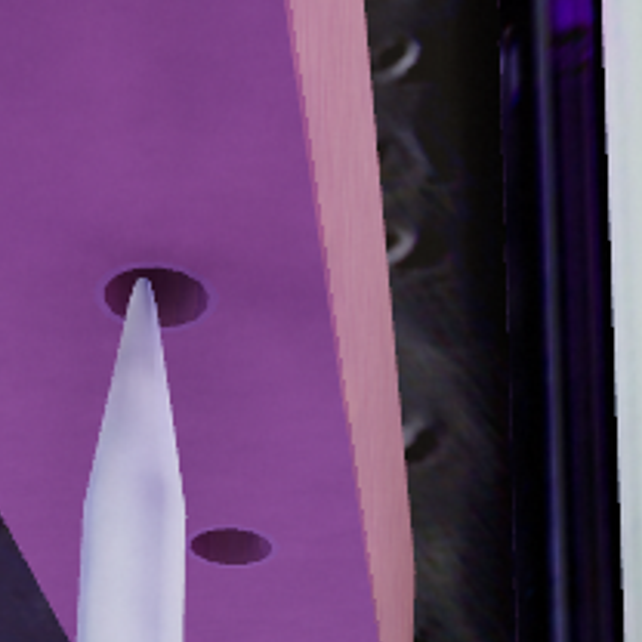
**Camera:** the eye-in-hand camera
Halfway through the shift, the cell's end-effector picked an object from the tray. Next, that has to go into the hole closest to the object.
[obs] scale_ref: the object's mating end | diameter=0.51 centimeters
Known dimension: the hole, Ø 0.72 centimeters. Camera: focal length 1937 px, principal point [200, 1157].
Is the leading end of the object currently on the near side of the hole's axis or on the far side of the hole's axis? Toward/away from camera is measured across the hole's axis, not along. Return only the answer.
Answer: Near side
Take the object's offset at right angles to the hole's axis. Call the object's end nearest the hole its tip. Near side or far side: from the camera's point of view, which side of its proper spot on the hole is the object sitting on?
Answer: Near side
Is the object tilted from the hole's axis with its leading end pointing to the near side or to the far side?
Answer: Far side
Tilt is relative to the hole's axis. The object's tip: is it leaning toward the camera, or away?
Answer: away
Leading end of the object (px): [143, 282]
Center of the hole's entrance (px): [156, 298]
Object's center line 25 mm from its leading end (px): [131, 600]
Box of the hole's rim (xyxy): [103, 267, 209, 327]
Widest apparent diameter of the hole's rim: 105 px
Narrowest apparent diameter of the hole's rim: 60 px
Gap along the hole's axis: 1.8 mm
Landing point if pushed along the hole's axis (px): [144, 256]
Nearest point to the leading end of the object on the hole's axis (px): [154, 323]
